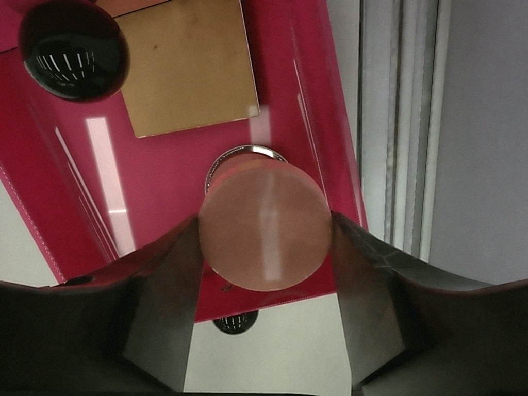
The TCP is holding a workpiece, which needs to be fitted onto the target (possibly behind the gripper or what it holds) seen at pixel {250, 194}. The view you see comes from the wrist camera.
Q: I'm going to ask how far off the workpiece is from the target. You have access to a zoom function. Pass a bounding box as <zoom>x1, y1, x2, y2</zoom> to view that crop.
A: <zoom>160, 90, 360, 290</zoom>
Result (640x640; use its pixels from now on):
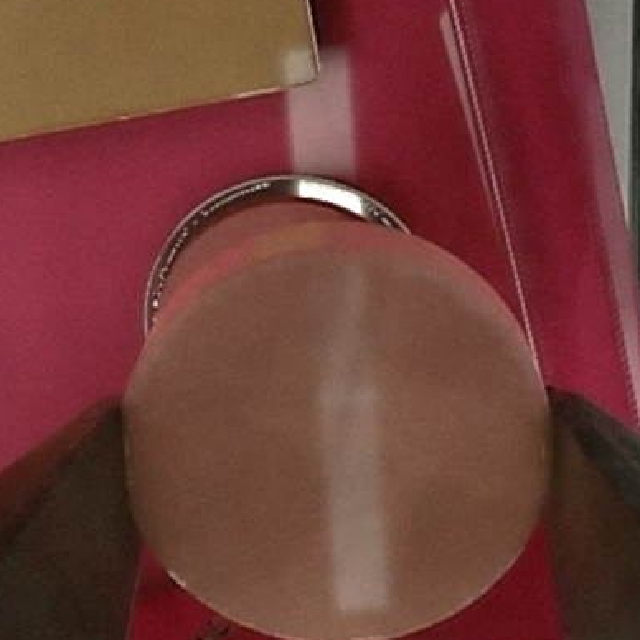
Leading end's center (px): x=336, y=419
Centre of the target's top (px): x=291, y=335
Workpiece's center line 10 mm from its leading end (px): x=335, y=451
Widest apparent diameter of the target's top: 270 px
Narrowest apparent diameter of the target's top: 252 px
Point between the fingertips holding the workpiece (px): x=335, y=382
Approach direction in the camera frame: [0.01, -0.34, 0.94]
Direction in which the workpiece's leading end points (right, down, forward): [0.02, -0.34, 0.94]
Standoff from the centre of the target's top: 47 mm
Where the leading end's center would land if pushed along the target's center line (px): x=338, y=313
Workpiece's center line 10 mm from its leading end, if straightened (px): x=335, y=450
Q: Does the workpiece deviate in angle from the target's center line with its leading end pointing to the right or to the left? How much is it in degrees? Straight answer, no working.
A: 0°
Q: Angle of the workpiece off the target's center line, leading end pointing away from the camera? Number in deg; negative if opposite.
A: 0
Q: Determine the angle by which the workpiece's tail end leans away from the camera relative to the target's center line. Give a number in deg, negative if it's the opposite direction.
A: 0
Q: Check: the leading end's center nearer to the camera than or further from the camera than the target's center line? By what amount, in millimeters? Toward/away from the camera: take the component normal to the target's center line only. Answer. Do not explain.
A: 5 mm nearer
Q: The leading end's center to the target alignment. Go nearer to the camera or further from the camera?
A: Further
